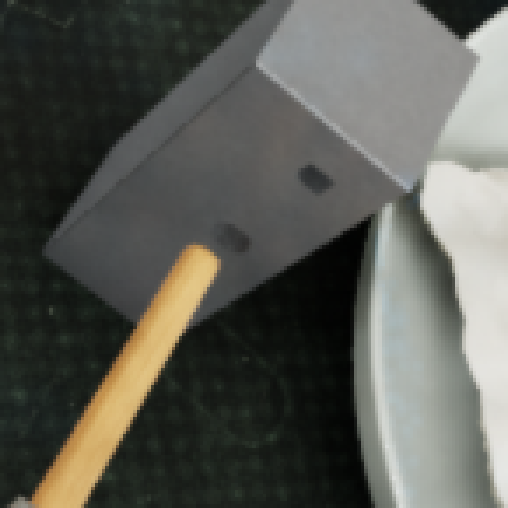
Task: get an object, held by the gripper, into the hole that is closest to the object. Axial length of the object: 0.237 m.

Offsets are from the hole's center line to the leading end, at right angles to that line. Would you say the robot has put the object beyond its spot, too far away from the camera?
No
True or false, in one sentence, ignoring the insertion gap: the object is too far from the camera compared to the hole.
False, it is not too far from the camera.
